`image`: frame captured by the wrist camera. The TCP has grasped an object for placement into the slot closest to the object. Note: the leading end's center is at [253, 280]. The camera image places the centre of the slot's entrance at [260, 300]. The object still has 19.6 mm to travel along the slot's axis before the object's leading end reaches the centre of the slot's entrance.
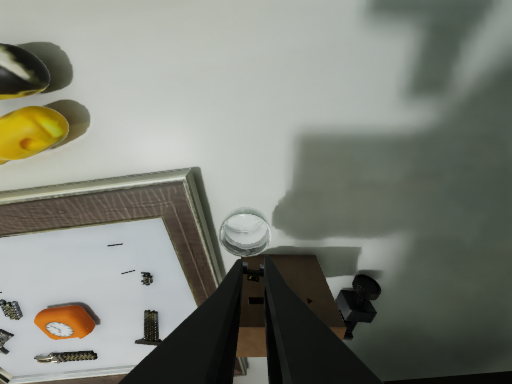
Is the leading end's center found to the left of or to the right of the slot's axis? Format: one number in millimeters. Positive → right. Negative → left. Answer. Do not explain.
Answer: -5
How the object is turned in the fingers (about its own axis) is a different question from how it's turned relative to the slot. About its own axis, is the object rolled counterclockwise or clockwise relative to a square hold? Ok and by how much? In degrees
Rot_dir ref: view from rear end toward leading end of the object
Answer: clockwise, 9°
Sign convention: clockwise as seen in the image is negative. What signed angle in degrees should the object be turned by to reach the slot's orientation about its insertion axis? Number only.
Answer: 10
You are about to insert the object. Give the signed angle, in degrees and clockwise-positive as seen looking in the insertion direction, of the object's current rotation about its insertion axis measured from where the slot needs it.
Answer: +10°
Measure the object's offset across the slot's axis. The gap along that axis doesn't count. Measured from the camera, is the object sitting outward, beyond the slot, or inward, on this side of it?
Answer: Inward
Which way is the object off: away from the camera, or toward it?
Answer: toward
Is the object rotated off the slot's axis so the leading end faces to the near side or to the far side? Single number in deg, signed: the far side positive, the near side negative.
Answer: 0
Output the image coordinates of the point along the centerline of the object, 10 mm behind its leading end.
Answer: [253, 267]
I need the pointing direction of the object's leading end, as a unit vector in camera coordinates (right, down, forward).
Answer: [-0.01, 0.92, 0.40]
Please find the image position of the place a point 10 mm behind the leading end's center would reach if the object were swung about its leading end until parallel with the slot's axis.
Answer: [253, 267]
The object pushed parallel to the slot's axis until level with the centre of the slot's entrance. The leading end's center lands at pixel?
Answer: [252, 303]
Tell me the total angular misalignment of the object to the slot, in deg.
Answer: 1°
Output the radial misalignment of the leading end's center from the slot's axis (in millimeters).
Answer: 5 mm
